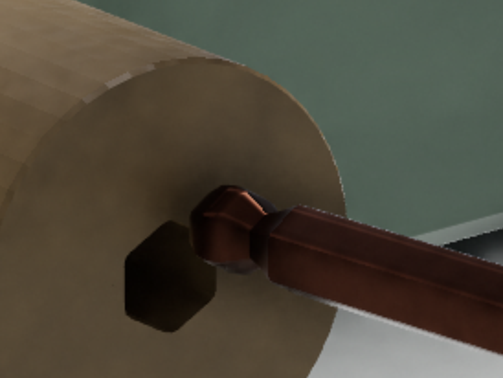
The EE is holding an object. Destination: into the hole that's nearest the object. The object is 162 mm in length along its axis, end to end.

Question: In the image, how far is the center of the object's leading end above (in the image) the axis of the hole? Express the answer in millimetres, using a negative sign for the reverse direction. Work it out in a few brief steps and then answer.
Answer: Leading end at (206, 221), hole at (170, 276)
Gap along the axis ≈ 2.5 mm
Pushed straight in, it lands at (191, 214)
Its miss has a component of 65.5 px toward the top of the picture
Scale that way ≈ 10.53 px/mm
Offset = 65.5 / 10.53 = 6.2 mm
Final answer: 6.2

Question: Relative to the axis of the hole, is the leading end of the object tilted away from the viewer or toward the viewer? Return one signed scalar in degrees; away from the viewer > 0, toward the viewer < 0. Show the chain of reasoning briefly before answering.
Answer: If it were straight, the object would be seen about 38° from end-on
It's seen about 45° from end-on
Its tail end leans 45 - 38 = 7° away from the viewer, so its leading end points toward the viewer
Final answer: -7

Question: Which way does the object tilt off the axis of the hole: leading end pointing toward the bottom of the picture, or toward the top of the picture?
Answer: down
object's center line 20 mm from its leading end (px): (352, 266)
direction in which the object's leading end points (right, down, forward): [-0.67, -0.21, 0.71]
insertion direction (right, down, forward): [-0.57, -0.25, 0.79]
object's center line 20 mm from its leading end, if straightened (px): (330, 273)
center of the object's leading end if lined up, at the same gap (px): (185, 283)
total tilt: 7°
